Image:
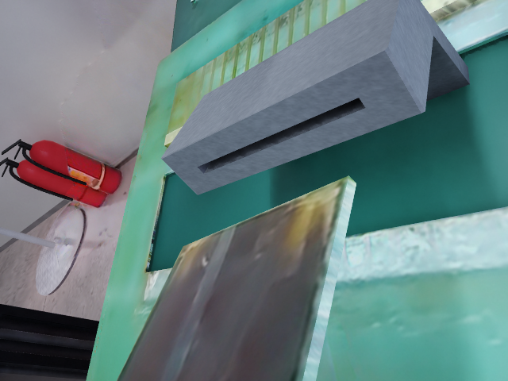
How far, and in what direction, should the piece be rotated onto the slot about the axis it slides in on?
6 degrees clockwise
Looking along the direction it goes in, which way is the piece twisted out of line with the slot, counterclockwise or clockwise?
It's twisted 6° counterclockwise out of line.
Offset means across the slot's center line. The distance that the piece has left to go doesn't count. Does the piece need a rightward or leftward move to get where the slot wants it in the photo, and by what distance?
Leftward, 6 mm
